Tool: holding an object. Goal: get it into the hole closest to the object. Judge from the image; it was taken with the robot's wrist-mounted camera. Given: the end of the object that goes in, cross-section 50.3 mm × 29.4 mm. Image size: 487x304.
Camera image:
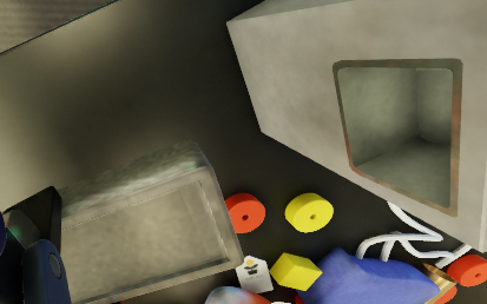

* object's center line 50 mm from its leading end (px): [104, 232]
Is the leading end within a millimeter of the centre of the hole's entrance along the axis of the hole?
no
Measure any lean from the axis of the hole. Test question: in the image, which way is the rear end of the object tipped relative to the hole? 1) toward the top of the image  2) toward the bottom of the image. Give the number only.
1
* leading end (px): [218, 196]
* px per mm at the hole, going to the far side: 2.3
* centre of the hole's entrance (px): [388, 132]
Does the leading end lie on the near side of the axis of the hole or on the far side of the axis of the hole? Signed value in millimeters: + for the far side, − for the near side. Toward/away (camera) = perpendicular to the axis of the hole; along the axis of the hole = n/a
-2.2
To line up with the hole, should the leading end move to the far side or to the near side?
far side
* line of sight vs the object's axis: 86°
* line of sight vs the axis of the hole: 54°
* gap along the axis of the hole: 63.4 mm
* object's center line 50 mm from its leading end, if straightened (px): [107, 248]
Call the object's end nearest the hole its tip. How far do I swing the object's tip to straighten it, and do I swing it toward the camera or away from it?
3°, away from the camera
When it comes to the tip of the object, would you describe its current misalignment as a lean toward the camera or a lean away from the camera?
Toward
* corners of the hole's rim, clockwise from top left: [335, 61], [452, 70], [449, 214], [353, 167]
